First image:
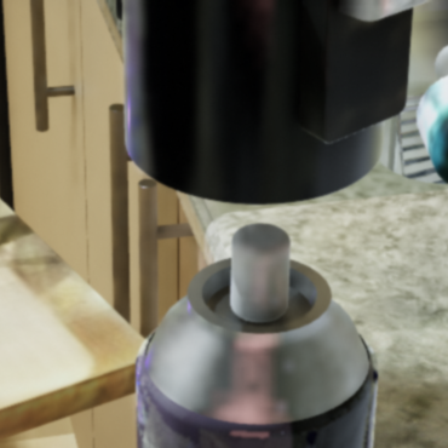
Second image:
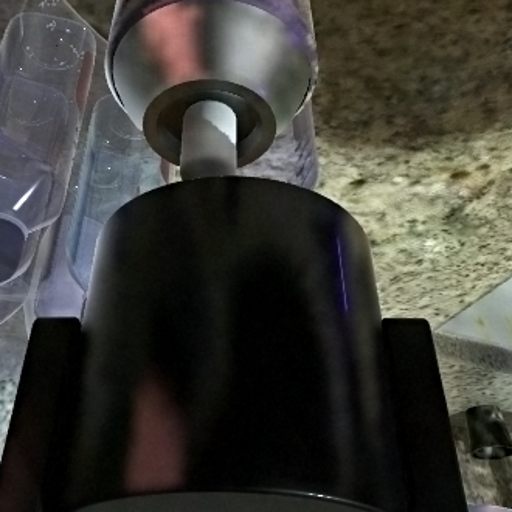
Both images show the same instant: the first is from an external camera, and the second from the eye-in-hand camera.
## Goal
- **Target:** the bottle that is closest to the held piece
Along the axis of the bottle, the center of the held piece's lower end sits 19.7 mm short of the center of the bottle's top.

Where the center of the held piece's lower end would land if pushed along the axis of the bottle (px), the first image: [252, 223]
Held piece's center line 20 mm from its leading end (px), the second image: [231, 364]
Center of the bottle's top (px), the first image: [261, 235]
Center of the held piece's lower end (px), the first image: [254, 138]
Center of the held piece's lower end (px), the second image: [231, 262]

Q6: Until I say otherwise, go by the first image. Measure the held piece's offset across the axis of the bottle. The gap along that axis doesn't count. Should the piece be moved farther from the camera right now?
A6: No

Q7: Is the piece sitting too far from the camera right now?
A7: Yes

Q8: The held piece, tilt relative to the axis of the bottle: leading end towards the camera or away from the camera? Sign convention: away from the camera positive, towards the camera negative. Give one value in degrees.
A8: +1
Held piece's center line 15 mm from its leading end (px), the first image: [256, 71]
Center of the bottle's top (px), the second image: [208, 177]
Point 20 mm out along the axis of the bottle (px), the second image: [206, 259]
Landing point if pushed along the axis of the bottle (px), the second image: [231, 182]
